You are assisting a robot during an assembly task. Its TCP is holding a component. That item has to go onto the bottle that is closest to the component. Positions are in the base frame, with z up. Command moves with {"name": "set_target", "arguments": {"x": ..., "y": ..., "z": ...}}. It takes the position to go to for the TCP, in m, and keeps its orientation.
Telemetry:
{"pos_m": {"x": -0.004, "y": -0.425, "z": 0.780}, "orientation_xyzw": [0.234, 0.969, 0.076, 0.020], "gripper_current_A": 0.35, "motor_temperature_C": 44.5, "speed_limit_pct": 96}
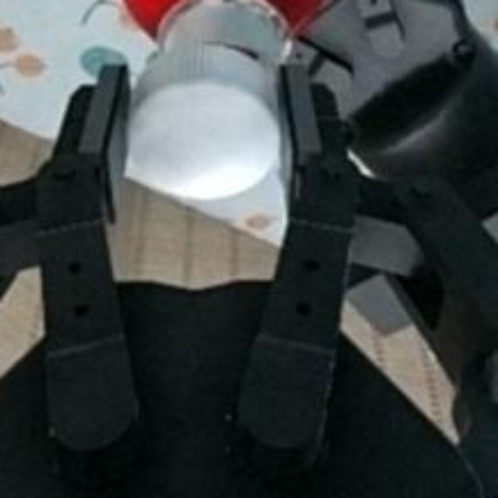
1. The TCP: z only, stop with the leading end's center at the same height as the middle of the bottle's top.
{"name": "set_target", "arguments": {"x": -0.004, "y": -0.425, "z": 0.772}}

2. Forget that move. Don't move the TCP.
{"name": "set_target", "arguments": {"x": -0.004, "y": -0.425, "z": 0.780}}
